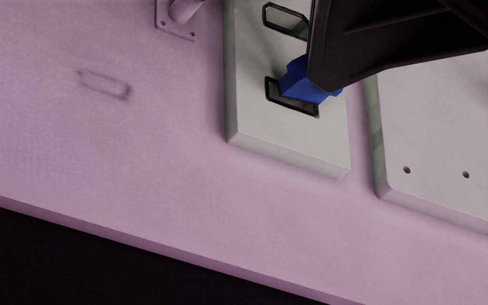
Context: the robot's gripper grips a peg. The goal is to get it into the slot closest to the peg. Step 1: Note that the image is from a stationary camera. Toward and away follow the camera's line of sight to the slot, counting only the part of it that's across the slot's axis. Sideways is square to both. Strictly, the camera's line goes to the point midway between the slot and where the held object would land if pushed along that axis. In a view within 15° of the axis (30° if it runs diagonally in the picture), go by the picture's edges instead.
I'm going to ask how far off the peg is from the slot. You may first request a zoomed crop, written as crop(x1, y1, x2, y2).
crop(250, 50, 350, 150)
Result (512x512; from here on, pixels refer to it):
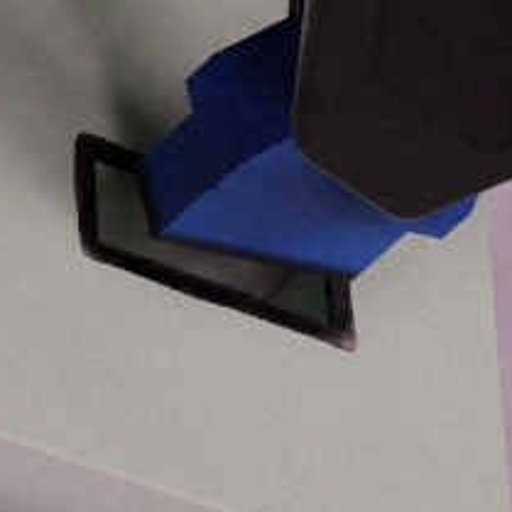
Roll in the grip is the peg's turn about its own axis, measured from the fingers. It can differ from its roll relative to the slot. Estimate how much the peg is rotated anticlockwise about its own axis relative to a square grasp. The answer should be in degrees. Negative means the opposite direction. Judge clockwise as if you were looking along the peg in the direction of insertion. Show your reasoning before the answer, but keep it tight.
Across its leading end, its midline runs from [234, 186] to [252, 261]
Square in the fingers, that would run from [242, 189] to [244, 258]
So it's rolled about 14° anticlockwise
So: 14
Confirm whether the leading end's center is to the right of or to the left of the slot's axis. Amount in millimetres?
0.6 mm right
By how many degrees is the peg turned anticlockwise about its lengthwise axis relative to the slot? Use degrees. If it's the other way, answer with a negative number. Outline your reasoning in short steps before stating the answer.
Across its leading end, its midline runs from [234, 186] to [252, 261]
Matched to the slot, that would run from [241, 188] to [245, 258]
So it's rolled about 11° anticlockwise
So: 11
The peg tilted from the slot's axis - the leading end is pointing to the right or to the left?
left
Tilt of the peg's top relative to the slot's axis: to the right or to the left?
right
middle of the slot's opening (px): [214, 240]
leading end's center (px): [243, 223]
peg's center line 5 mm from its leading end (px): [284, 187]
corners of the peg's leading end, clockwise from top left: [133, 164], [333, 207], [352, 282], [151, 239]
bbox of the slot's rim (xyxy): [93, 151, 334, 328]
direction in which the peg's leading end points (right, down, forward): [-0.56, 0.50, 0.66]
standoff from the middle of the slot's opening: 3.0 mm
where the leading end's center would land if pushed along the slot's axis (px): [220, 246]
